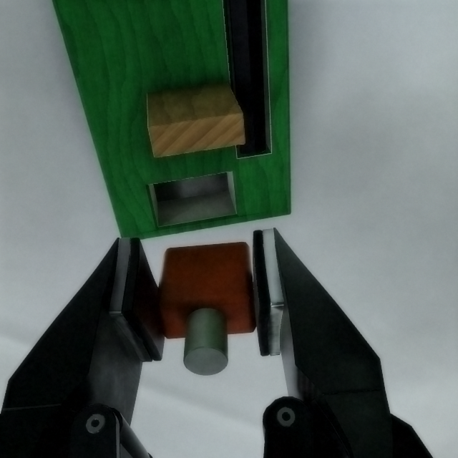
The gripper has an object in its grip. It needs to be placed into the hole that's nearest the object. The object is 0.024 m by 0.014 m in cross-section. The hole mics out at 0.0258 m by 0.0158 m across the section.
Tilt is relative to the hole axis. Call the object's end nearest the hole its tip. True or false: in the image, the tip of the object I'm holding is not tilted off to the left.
True
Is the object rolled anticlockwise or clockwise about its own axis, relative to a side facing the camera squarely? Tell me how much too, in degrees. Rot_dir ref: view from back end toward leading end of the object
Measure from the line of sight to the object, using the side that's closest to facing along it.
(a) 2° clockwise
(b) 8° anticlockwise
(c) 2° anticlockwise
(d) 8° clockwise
b
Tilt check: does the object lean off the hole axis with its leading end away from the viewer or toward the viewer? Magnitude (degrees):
1° away
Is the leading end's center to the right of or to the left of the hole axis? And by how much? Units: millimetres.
1 mm right
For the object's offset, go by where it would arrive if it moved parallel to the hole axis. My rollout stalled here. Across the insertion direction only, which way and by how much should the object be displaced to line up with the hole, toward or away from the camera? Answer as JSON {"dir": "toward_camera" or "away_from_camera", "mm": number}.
{"dir": "toward_camera", "mm": 7}
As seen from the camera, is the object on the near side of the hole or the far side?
far
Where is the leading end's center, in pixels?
(208,259)
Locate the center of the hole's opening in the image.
(194,201)
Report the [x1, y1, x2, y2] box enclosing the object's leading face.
[165, 238, 250, 280]
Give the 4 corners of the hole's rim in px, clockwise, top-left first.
(147,185), (233,171), (238,215), (157,229)
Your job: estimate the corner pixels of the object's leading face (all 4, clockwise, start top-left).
(165,245), (247,238), (250,273), (172,280)
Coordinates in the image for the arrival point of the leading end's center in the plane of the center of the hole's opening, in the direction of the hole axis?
(201,219)
